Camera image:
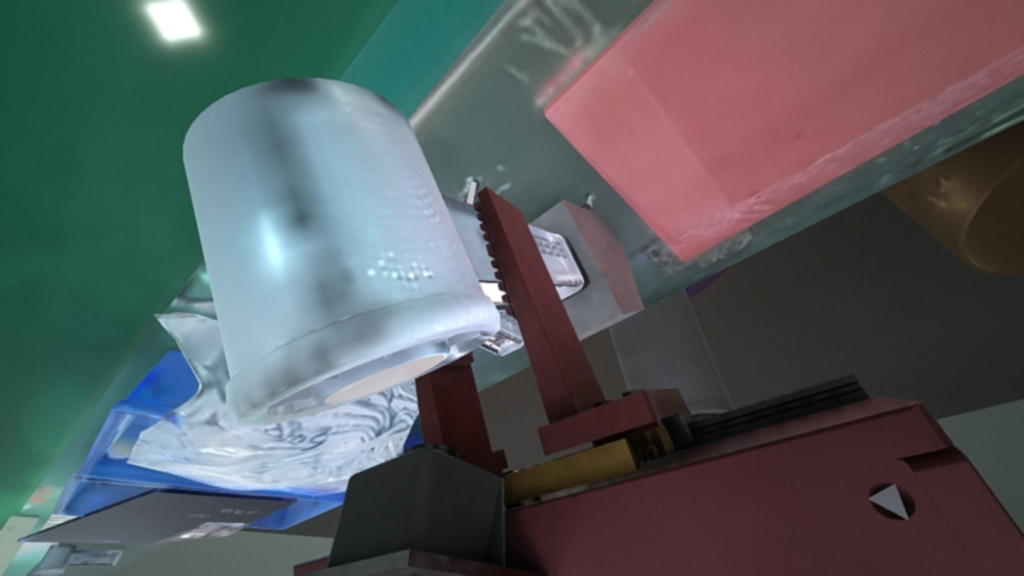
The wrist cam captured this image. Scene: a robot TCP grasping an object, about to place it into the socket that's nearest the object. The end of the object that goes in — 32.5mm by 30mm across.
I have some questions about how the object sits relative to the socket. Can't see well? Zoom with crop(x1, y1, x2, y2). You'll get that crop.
crop(320, 110, 640, 430)
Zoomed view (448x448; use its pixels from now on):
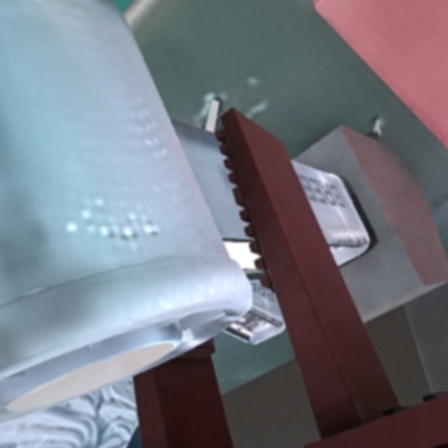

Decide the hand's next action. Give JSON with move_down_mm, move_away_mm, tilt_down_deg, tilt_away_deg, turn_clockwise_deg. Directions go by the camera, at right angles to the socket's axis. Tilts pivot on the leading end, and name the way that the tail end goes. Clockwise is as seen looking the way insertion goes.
{"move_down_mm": -0.4, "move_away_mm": 2.3, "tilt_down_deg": 2, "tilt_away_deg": 4, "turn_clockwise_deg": -1}

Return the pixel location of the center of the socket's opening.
(329, 226)

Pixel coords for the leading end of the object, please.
(321, 226)

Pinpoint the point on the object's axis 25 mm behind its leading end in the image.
(292, 223)

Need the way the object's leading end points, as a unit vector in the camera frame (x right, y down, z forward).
[0.48, 0.01, 0.88]

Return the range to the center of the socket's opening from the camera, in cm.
21.1 cm

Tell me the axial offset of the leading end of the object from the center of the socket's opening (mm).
11.4 mm

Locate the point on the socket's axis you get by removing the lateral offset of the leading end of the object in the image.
(316, 225)

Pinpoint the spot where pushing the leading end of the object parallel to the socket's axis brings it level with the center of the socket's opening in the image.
(334, 227)

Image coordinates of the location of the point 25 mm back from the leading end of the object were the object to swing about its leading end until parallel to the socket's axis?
(287, 225)
